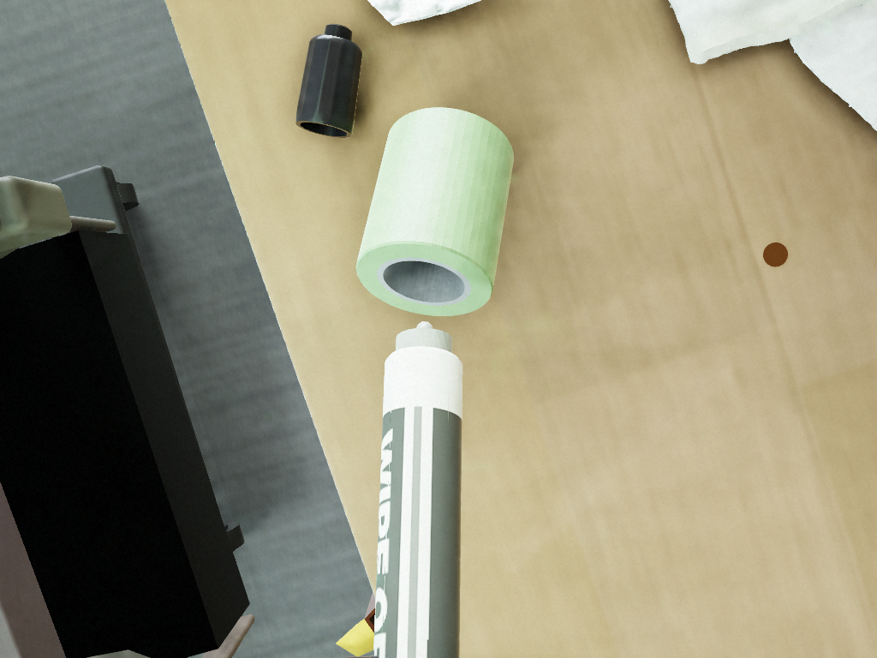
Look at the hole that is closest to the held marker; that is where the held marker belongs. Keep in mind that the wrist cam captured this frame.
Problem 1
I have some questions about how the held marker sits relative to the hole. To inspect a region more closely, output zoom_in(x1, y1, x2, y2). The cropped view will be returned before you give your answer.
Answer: zoom_in(170, 210, 590, 630)
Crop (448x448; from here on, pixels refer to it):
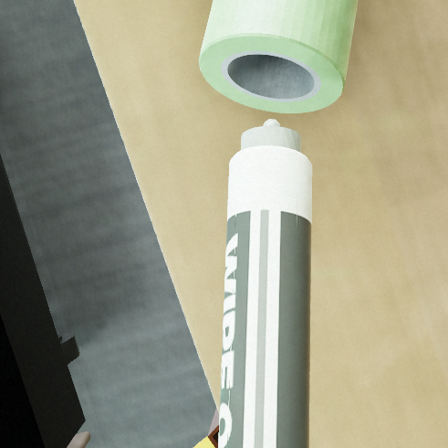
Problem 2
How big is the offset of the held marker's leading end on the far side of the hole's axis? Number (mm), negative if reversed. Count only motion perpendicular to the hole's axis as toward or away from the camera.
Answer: -5.8
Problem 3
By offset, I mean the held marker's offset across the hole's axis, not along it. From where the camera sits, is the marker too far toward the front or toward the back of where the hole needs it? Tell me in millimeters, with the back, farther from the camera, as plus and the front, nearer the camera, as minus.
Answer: -5.8 mm
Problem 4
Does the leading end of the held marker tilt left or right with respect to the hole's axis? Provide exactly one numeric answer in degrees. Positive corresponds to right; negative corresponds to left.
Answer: -8.8
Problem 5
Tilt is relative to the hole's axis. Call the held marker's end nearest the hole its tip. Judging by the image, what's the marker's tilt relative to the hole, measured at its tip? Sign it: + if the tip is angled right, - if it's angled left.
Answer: -8.8°
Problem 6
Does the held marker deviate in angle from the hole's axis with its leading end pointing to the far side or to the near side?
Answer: near side
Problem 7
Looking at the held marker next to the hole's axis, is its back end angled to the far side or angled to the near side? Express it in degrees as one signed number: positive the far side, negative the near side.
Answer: +3.2
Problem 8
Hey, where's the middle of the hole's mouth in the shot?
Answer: [270, 77]
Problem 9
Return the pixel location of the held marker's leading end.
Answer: [271, 119]
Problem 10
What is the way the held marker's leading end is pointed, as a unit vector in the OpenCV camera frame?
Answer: [0.02, -0.92, 0.40]
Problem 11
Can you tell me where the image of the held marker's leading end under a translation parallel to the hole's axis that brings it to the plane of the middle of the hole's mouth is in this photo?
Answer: [282, 66]
